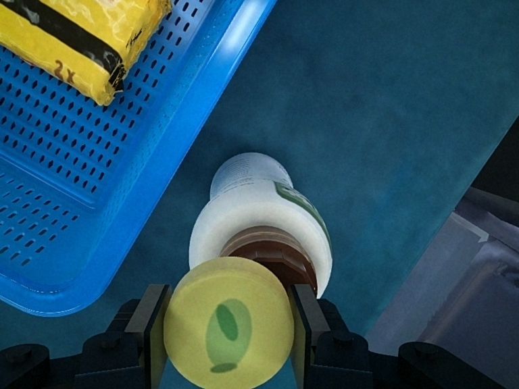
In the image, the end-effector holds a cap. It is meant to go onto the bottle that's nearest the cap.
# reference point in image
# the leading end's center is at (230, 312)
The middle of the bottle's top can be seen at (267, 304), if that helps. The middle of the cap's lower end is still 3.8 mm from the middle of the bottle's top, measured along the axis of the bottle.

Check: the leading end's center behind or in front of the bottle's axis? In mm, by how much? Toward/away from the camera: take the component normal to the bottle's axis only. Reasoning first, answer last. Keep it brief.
Leading end at (230, 312), bottle at (267, 304)
Gap along the axis ≈ 3.8 mm
Pushed straight on, it lands at (230, 307)
Its miss has a component of 1.4 px away from the viewer
Scale that way ≈ 2.77 px/mm
Offset = 1.4 / 2.77 = 0.5 mm
Final answer: Behind, 0.5 mm

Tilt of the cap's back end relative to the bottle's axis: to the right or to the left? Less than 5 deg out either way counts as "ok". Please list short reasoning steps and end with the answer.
Leading end at (230, 312)
10 mm back along its center line: (229, 326)
If it were straight, that would be at (229, 326)
The difference has a component of 0.2 px to the left
At about 3.24 px/mm, that's 0.2 / 3.24 = 0.1 mm
Its back end leans asin(0.1 / 10) = 1° that way, so its leading end points to the right
Final answer: ok

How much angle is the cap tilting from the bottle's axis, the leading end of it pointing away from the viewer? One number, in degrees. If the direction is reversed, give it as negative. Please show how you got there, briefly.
Leading end at (230, 312)
10 mm back along its center line: (229, 326)
If it were straight, that would be at (229, 326)
The difference has a component of 0.3 px toward the viewer
At about 3.01 px/mm, that's 0.3 / 3.01 = 0.1 mm
Its back end leans asin(0.1 / 10) = 1° that way, so its leading end points away from the viewer
Final answer: +1

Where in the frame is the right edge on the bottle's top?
(317, 301)

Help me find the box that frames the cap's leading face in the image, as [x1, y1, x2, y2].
[169, 255, 289, 367]

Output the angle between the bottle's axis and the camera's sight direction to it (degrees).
24 deg

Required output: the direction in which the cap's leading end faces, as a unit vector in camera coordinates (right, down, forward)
[-0.04, -0.17, 0.98]

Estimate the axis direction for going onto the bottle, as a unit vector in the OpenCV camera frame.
[-0.04, -0.18, 0.98]
